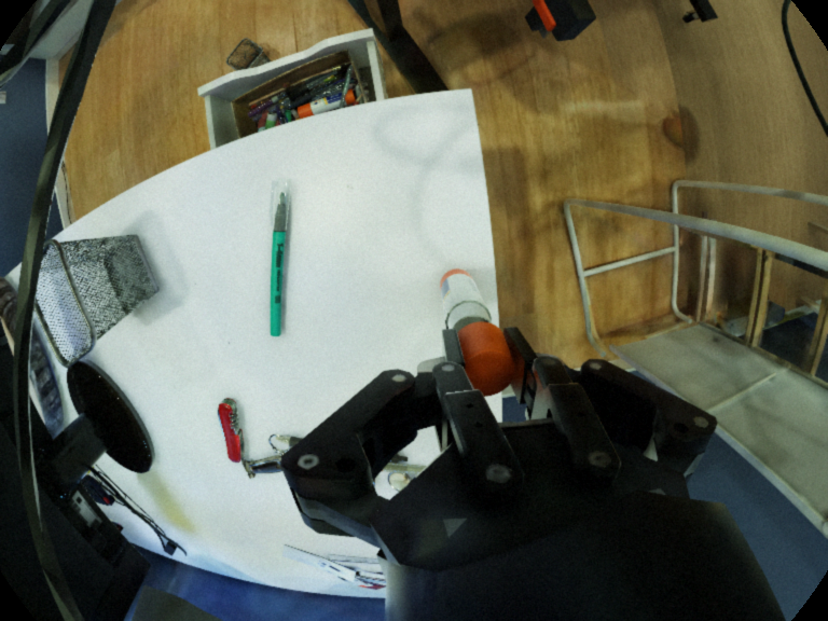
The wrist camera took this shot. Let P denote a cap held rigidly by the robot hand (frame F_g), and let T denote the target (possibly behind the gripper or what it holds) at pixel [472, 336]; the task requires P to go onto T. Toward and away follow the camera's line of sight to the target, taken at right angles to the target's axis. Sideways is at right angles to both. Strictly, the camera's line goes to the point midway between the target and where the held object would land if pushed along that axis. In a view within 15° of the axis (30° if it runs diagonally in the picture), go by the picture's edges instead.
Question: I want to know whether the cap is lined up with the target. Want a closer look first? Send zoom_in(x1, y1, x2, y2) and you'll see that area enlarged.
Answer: zoom_in(420, 280, 530, 390)
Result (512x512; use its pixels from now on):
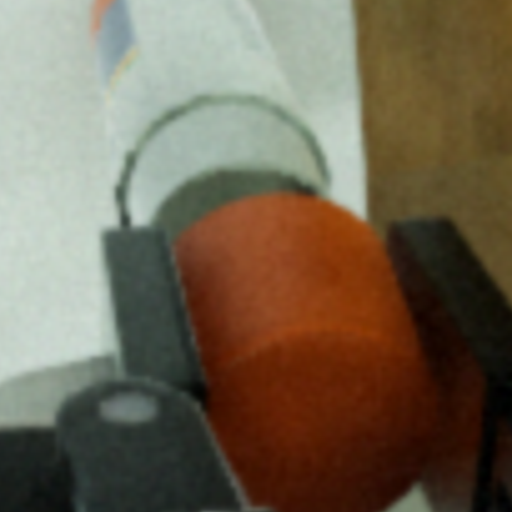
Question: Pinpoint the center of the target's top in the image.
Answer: [244, 260]
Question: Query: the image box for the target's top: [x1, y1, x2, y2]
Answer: [139, 161, 347, 353]
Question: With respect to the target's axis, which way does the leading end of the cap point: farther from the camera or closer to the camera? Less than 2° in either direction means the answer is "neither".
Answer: closer
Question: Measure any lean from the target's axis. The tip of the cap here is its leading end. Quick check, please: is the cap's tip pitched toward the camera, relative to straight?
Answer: Yes
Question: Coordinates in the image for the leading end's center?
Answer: [271, 300]
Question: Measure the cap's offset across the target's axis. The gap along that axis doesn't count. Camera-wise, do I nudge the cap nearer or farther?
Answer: nearer
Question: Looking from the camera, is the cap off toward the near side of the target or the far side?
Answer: Far side
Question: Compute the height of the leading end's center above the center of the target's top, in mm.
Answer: 6.7
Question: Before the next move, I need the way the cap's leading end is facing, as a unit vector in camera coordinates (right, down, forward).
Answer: [0.01, -0.47, 0.88]
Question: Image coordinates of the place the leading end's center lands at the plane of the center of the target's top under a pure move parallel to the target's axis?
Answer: [263, 274]
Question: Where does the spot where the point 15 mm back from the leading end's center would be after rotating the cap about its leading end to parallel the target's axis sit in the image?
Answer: [292, 365]
